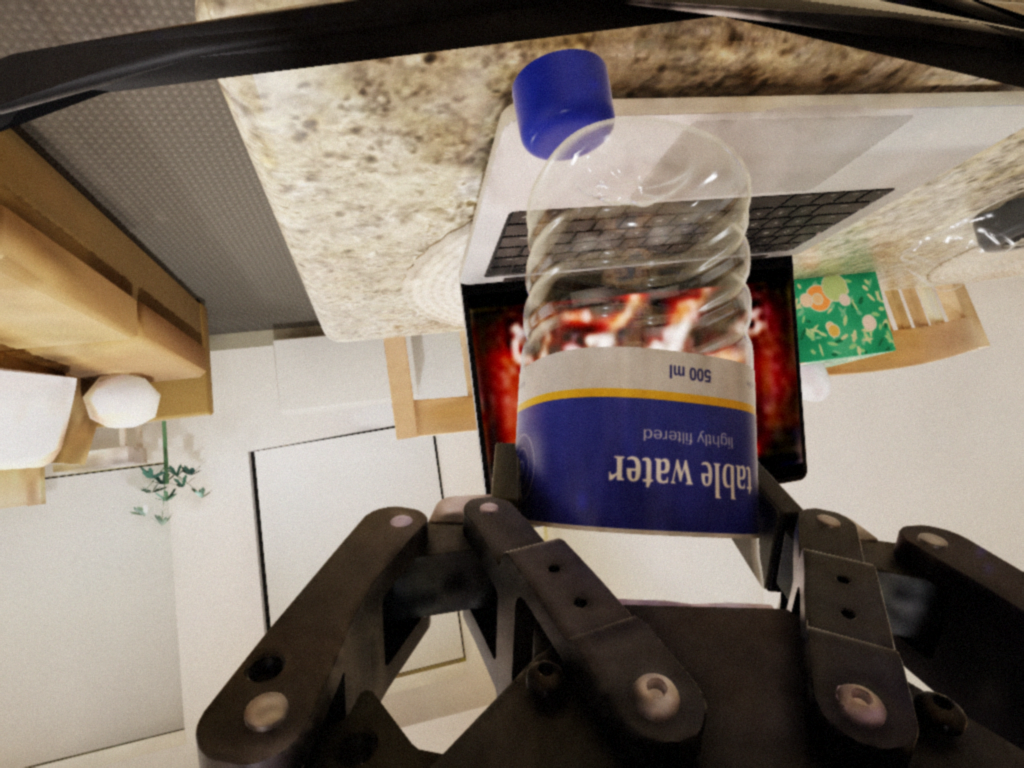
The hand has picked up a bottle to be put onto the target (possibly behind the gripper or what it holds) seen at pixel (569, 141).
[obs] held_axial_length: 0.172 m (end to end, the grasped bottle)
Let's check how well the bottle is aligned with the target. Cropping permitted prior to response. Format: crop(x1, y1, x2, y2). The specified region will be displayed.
crop(360, 40, 830, 510)
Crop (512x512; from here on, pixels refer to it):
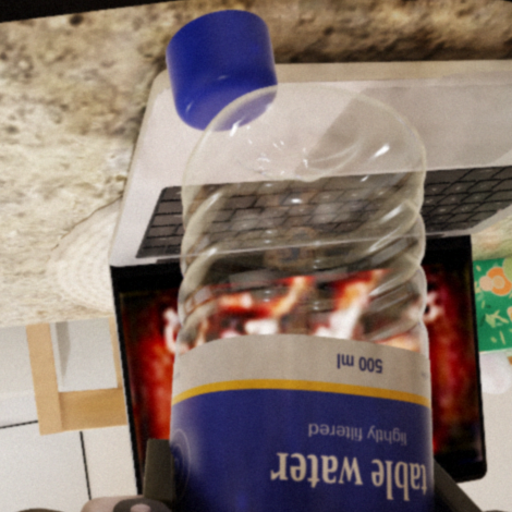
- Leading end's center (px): (296, 141)
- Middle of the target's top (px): (228, 110)
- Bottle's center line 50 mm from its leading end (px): (294, 308)
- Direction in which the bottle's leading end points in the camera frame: [0.06, -0.98, 0.20]
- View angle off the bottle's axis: 58°
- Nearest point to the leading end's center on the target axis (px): (236, 155)
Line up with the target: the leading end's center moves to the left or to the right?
Left
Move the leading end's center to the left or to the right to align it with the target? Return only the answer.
Left
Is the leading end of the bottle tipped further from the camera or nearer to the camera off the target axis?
Further
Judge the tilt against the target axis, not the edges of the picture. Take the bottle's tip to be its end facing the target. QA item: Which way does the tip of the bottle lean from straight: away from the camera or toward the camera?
The tip leans 7° away from the camera.
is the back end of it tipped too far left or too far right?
left
